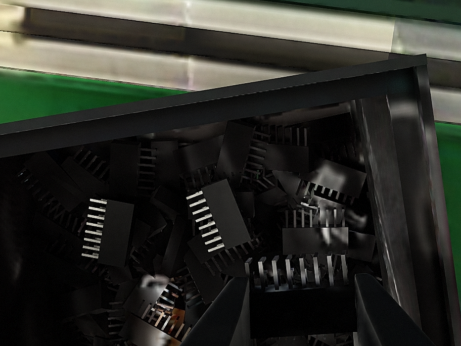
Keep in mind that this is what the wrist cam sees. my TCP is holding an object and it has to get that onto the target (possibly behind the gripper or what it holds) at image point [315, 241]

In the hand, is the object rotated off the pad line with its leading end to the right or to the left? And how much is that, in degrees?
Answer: right, 8°
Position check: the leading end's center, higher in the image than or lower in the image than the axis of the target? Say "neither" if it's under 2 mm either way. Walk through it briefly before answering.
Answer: Leading end at x=301, y=290, target at x=315, y=241
Gap along the axis ≈ 75.0 mm
Pushed straight on, it lands at x=304, y=213
Its miss has a component of 27.7 px toward the top of the picture
Scale that way ≈ 3.14 px/mm
Offset = 27.7 / 3.14 = 8.8 mm
=> higher
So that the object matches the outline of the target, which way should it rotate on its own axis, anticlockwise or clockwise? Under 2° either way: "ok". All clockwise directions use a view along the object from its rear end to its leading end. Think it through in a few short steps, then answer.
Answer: Across its leading end, its midline runs from x=247, y=294 to x=355, y=286
Matched to the target, that would run from x=247, y=289 to x=355, y=291
So it's rolled about 5° anticlockwise
=> clockwise
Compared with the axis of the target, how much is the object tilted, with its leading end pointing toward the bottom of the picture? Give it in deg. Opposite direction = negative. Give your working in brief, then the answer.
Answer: Leading end at x=301, y=290
10 mm back along its center line: x=294, y=306
If it were straight, that would be at x=300, y=308
The difference has a component of 2.0 px toward the top of the picture
At about 5.58 px/mm, that's 2.0 / 5.58 = 0.4 mm
Its rear end leans asin(0.4 / 10) = 2° that way, so its leading end points toward the bottom of the picture
=> 2
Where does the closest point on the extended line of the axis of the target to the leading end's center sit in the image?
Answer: x=319, y=335
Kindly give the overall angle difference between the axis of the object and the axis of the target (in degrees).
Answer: 6°
